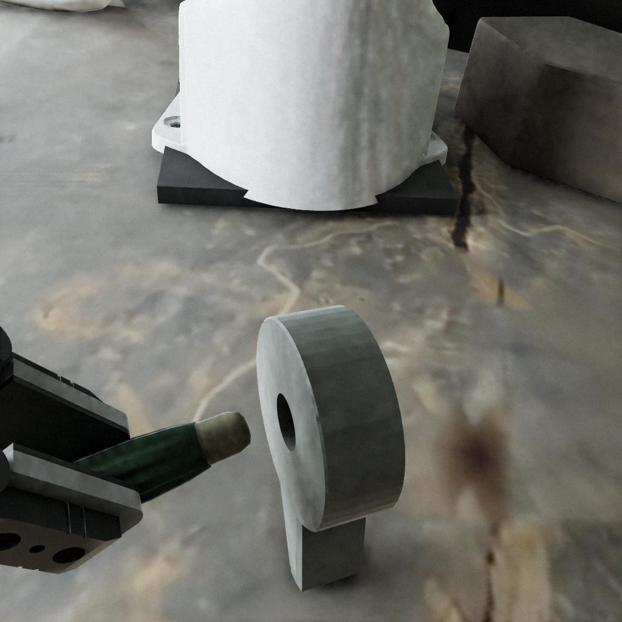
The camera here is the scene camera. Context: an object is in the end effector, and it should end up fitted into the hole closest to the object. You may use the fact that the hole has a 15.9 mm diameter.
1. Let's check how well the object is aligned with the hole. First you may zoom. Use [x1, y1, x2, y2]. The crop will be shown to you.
[10, 290, 310, 590]
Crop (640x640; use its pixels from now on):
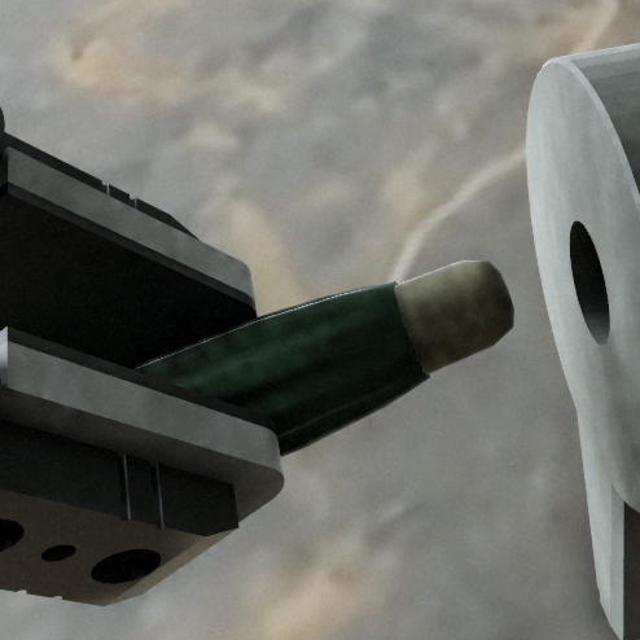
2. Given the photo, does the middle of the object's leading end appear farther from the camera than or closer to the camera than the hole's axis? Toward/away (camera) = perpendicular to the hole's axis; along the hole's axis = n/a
Closer
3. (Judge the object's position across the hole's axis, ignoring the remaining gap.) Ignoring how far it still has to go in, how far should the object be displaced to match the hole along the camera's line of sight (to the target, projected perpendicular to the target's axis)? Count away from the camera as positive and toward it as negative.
+1.3 mm
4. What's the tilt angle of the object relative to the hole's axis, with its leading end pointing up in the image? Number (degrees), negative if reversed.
+9
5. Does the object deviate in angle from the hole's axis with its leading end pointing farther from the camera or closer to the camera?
Closer
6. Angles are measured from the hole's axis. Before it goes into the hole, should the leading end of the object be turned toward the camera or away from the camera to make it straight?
away
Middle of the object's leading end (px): (508, 290)
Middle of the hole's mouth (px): (588, 282)
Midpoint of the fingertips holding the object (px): (165, 400)
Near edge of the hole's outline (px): (604, 279)
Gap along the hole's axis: 10.4 mm
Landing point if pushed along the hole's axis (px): (589, 272)
